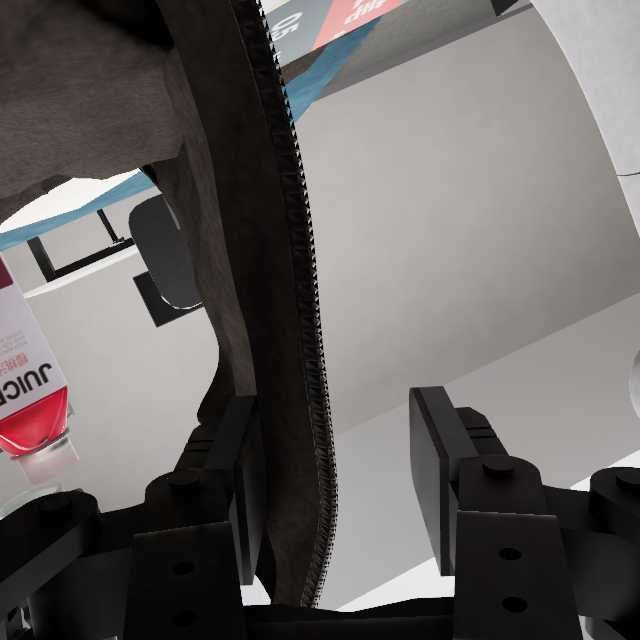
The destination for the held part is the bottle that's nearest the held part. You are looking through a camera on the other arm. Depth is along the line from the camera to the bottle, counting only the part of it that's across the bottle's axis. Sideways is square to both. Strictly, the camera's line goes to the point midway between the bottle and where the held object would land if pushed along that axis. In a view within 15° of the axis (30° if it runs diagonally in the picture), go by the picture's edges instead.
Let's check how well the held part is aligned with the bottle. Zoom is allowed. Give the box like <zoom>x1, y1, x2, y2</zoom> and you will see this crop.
<zoom>0, 430, 120, 550</zoom>
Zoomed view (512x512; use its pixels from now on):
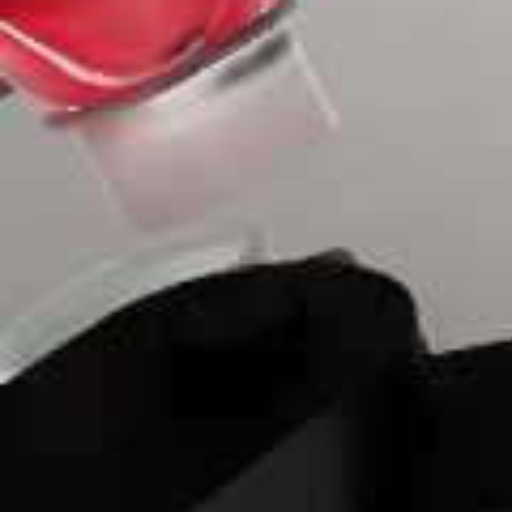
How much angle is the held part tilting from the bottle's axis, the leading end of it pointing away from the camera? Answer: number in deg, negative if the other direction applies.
-5.0
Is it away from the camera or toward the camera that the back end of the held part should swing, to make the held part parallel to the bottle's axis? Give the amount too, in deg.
toward, 5.0°
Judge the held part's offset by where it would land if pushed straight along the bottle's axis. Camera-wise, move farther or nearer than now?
Farther
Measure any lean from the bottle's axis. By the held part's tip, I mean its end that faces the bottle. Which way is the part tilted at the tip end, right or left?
Right
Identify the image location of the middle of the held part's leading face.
[129, 292]
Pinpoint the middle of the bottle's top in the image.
[232, 175]
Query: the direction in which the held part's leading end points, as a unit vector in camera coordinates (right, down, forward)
[-0.31, -0.93, -0.21]
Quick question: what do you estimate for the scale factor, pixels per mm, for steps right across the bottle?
6.9
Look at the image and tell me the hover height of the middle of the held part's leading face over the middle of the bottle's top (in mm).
6.2 mm
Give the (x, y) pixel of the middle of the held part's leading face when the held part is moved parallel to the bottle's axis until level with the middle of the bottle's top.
[110, 257]
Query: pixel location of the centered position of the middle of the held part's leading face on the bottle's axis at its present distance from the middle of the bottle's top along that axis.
[250, 210]
